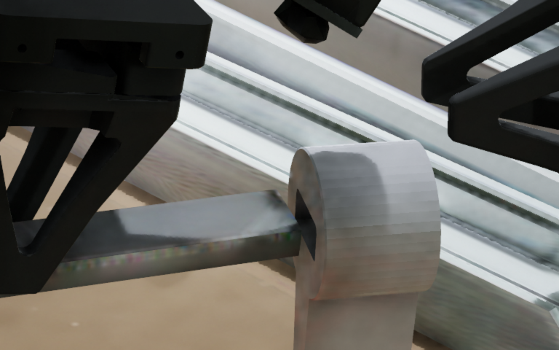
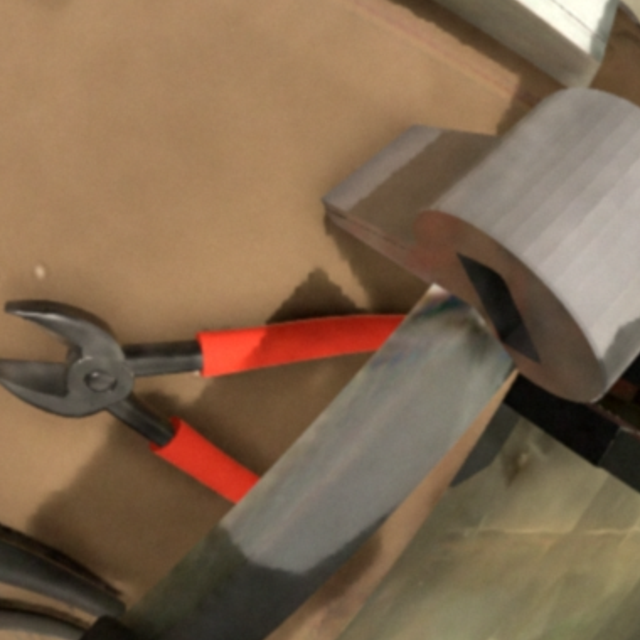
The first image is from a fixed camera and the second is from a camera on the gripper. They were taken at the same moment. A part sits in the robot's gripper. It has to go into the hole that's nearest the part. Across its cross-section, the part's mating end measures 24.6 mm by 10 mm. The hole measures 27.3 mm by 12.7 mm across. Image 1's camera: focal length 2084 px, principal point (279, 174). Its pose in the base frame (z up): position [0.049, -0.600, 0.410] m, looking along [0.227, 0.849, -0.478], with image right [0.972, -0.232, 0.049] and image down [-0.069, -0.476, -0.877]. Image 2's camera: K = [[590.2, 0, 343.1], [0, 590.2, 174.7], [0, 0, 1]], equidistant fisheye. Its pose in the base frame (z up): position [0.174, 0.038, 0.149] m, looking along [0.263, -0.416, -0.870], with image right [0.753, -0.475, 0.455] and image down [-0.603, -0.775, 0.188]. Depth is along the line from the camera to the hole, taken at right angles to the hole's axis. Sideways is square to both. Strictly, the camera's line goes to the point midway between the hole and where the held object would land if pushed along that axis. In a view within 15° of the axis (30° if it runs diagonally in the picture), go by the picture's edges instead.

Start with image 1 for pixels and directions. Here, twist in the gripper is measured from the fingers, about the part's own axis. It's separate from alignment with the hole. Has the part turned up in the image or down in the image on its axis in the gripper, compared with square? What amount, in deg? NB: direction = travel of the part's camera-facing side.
down, 9°

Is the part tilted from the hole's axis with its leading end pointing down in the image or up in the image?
up

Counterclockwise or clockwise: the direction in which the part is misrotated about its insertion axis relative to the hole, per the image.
clockwise

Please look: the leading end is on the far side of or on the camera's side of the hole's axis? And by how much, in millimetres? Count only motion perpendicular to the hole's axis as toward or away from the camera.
far side, 1 mm

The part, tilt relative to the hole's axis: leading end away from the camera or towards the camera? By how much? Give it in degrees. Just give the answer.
away, 9°

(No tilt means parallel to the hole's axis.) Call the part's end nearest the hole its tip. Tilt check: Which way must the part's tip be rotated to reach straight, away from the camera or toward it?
The tip must be rotated 9° toward the camera.
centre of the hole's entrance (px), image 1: (305, 223)
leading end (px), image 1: (287, 220)
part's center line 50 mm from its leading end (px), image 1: (140, 240)
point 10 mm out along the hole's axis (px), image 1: (275, 226)
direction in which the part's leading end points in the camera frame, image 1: [0.92, -0.11, 0.37]
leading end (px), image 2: (480, 328)
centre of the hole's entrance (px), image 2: (501, 311)
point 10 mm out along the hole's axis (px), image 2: (464, 348)
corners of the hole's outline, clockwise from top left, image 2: (454, 250), (501, 272), (544, 368), (501, 342)
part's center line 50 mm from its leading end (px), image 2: (297, 535)
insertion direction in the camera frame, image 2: [0.75, -0.60, 0.26]
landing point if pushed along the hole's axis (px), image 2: (501, 307)
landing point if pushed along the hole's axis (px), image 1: (304, 219)

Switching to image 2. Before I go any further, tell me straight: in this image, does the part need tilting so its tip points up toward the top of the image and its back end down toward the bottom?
No

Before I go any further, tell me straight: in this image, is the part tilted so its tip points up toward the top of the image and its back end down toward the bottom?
Yes
